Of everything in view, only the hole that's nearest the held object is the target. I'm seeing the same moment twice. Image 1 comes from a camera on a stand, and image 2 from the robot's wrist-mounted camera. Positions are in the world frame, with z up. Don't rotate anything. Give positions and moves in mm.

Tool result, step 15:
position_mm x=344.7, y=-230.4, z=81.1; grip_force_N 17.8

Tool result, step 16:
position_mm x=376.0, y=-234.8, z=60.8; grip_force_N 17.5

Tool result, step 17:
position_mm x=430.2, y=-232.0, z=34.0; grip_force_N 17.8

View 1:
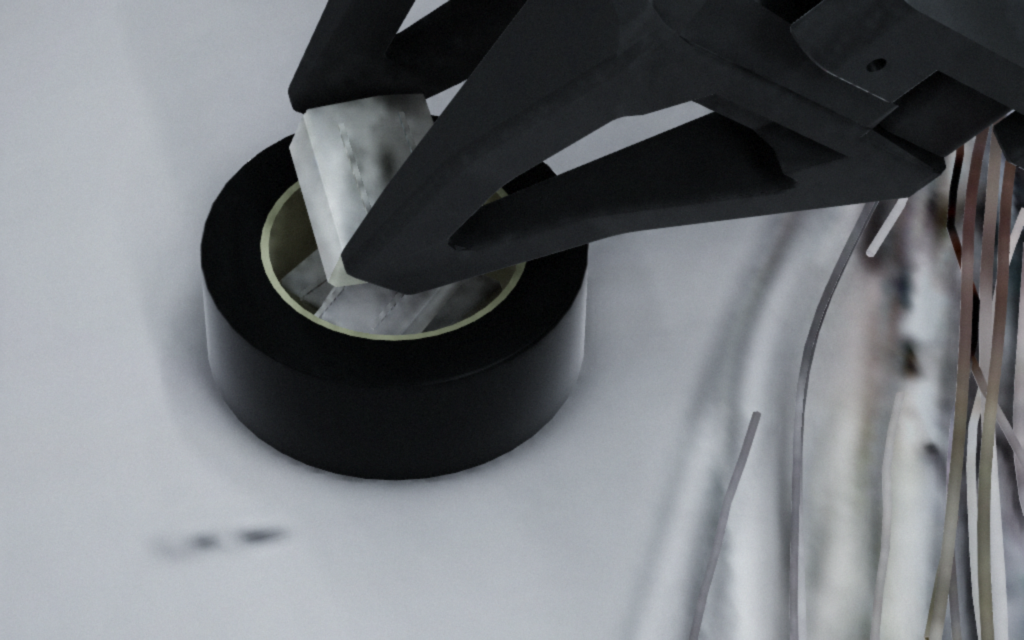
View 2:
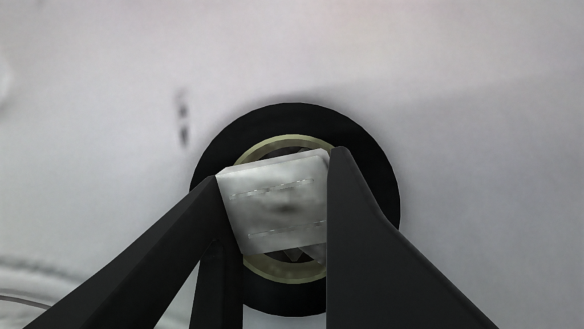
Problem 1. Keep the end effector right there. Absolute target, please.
x=430.2, y=-232.0, z=34.0
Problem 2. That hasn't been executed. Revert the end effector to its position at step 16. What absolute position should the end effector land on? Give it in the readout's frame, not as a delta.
x=376.0, y=-234.8, z=60.8
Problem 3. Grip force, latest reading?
17.8 N
